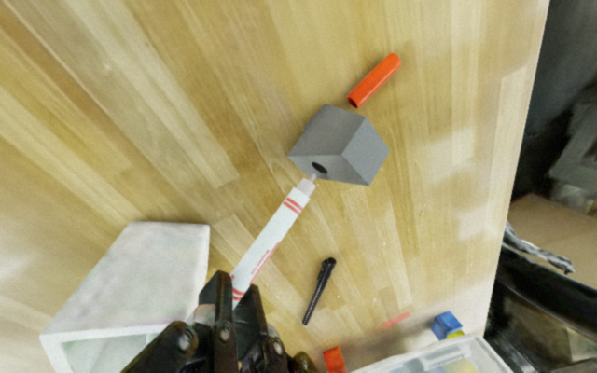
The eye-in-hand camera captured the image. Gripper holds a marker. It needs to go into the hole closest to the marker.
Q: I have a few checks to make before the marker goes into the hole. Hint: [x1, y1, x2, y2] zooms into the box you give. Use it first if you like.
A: [270, 130, 370, 230]
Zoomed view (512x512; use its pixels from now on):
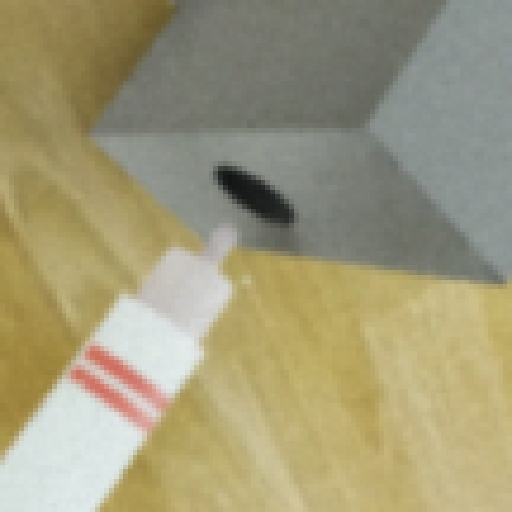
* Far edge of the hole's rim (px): (246, 209)
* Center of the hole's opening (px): (255, 196)
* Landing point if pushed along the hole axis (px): (249, 201)

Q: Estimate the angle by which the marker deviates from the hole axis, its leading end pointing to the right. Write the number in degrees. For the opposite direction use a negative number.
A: +1

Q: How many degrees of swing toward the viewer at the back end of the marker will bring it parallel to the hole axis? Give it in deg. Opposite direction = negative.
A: +3
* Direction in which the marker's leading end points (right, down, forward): [0.58, -0.80, 0.15]
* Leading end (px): (233, 225)
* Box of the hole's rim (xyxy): [214, 166, 296, 225]
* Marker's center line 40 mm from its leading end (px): (67, 458)
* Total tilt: 3°
